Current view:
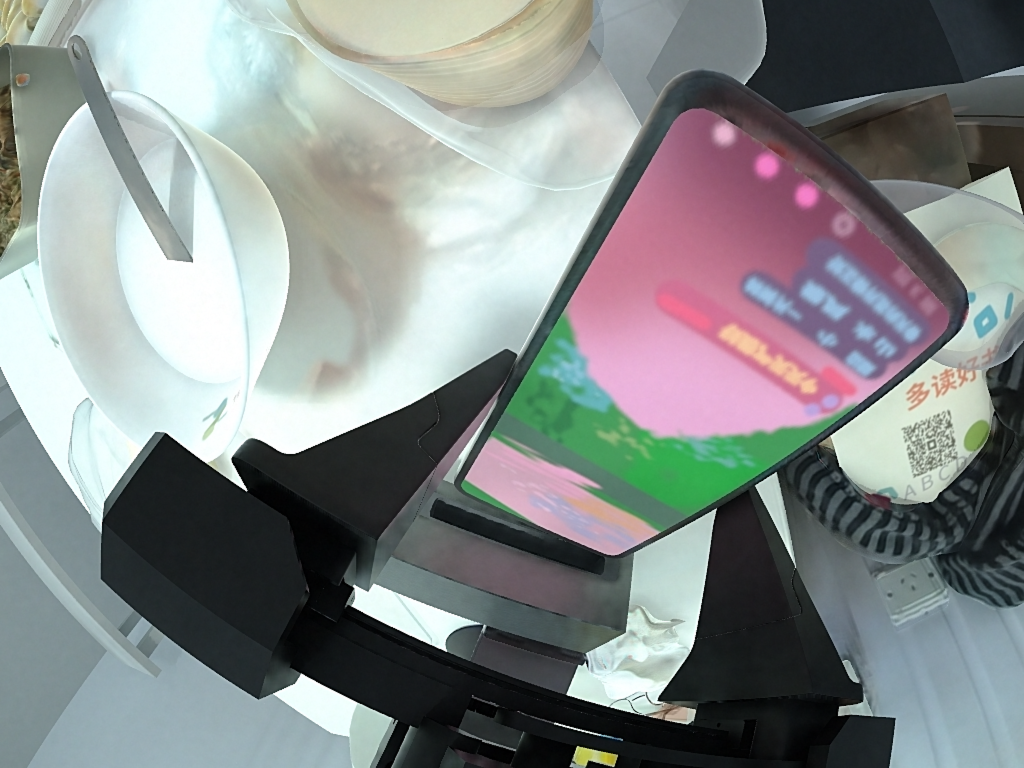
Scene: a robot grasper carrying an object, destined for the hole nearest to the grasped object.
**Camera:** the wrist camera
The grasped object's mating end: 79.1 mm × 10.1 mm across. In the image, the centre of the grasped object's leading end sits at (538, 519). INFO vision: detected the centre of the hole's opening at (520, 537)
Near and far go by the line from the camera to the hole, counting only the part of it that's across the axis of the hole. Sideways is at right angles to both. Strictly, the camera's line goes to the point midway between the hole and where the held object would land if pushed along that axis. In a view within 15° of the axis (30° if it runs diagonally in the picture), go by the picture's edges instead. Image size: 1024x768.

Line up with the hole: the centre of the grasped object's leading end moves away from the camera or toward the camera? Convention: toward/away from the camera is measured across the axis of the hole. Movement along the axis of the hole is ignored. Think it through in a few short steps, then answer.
Leading end at (538, 519), hole at (520, 537)
Gap along the axis ≈ 10.7 mm
Pushed straight in, it lands at (530, 530)
Its miss has a component of 12.0 px away from the camera
Scale that way ≈ 1.95 px/mm
Offset = 12.0 / 1.95 = 6.2 mm
Final answer: Toward
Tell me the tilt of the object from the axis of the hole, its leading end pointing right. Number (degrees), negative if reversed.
-7
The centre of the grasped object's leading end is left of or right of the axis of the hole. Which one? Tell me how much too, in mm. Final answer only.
Right, 1.6 mm
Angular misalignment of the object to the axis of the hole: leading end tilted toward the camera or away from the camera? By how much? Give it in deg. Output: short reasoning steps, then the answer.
Leading end at (538, 519)
50 mm back along its center line: (593, 470)
If it were straight, that would be at (586, 450)
The difference has a component of 11.9 px toward the camera
At about 2.17 px/mm, that's 11.9 / 2.17 = 5.5 mm
Its rear end leans asin(5.5 / 50) = 6° that way, so its leading end points away from the camera
Final answer: Away, 6°
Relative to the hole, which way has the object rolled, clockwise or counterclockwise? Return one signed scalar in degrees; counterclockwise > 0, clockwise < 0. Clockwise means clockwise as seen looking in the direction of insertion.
-3
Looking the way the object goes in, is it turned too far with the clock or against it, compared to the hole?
With it
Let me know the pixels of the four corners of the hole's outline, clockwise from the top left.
(436, 495), (605, 554), (602, 576), (428, 515)
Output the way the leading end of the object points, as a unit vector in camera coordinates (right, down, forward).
[-0.32, 0.56, 0.77]
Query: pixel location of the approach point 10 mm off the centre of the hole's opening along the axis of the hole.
(527, 527)
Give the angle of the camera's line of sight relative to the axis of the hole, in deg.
31°
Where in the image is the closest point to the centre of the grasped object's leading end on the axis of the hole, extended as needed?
(528, 527)
